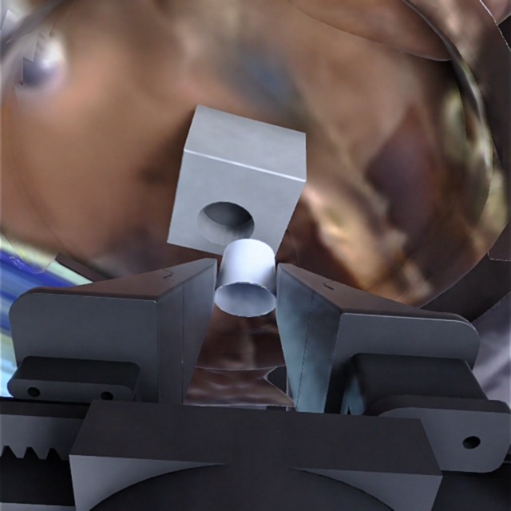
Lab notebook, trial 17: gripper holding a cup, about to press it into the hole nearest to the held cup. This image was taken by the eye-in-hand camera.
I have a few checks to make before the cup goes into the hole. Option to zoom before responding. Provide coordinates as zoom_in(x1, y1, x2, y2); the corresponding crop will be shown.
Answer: zoom_in(110, 120, 330, 340)
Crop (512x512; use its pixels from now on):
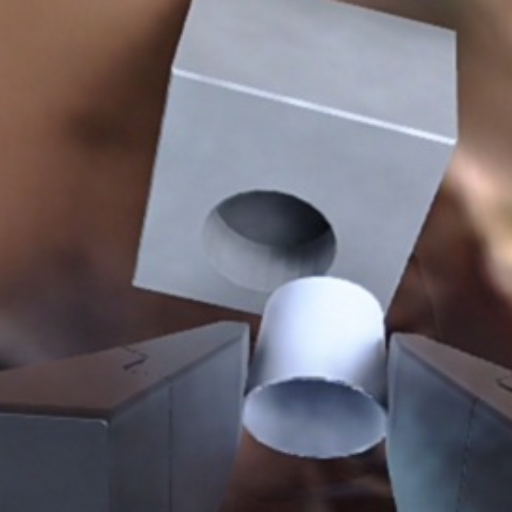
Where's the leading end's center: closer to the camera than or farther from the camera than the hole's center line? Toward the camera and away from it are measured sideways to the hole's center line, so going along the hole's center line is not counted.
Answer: Farther
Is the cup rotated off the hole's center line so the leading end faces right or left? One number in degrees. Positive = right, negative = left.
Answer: -1.0
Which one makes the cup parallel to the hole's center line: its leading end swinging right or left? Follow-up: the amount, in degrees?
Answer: Right, 1.0°
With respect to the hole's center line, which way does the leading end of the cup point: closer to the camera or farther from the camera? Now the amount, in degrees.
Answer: Closer, 7.8°
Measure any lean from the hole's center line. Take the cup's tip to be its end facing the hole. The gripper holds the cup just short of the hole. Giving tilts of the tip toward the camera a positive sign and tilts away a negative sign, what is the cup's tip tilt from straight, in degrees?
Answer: +7.8°
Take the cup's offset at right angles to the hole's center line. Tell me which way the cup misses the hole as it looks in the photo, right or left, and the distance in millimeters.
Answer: Right, 10 millimeters
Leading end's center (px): (324, 312)
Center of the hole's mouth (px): (268, 243)
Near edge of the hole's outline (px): (274, 190)
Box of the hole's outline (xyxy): [201, 190, 336, 292]
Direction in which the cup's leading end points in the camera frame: [0.06, -0.79, 0.61]
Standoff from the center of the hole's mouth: 0.013 m
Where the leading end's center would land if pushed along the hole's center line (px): (330, 255)
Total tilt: 7.9°
